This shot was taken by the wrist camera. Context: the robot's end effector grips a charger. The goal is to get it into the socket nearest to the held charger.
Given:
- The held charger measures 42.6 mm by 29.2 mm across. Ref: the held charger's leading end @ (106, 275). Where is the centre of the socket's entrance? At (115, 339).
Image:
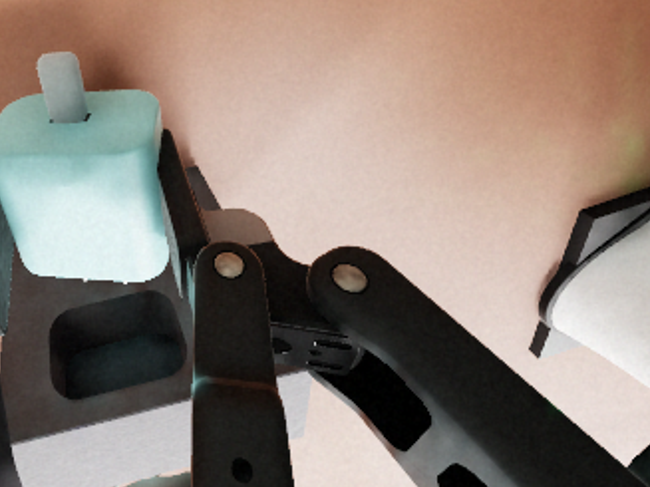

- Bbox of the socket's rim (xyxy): [48, 291, 186, 398]
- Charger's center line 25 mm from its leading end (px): (92, 216)
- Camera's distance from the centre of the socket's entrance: 17.1 cm
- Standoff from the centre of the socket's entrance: 32.3 mm
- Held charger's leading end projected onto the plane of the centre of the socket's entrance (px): (121, 335)
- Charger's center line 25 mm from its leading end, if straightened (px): (92, 216)
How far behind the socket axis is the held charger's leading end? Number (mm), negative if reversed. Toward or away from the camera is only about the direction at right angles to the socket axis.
+0.7
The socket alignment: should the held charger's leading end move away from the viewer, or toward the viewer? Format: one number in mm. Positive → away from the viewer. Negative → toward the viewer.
-0.7
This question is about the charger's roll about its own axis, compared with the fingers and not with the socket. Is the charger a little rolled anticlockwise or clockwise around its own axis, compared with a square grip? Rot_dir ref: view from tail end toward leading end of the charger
Clockwise
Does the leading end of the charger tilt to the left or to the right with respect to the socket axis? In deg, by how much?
1 degree left
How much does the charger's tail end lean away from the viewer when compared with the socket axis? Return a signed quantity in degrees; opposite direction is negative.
0
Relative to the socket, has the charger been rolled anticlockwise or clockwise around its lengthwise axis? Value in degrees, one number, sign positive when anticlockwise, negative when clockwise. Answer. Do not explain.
-21
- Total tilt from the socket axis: 1 degree
